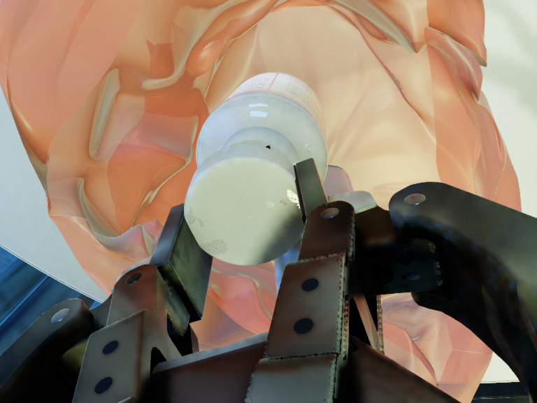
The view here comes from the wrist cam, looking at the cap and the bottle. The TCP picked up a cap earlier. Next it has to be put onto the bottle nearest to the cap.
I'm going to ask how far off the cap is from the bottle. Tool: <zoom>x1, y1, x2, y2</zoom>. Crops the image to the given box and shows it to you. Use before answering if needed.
<zoom>140, 90, 350, 300</zoom>
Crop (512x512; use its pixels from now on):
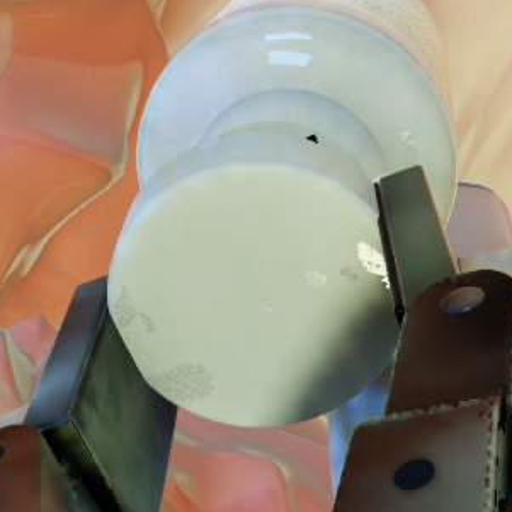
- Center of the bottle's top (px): (277, 220)
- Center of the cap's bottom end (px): (260, 266)
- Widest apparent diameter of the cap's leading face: 282 px
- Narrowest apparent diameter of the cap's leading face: 252 px
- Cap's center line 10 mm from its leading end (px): (258, 300)
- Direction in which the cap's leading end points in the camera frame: [-0.02, -0.45, 0.89]
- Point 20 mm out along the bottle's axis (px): (257, 275)
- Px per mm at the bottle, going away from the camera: 6.1
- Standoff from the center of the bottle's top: 14 mm
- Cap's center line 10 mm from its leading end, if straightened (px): (249, 297)
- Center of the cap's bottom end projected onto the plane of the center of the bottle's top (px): (273, 230)
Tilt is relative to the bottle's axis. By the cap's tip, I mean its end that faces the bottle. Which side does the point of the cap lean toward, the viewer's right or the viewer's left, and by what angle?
The viewer's left, 7°
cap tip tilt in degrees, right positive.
-7
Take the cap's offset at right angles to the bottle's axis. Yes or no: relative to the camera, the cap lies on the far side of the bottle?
Yes
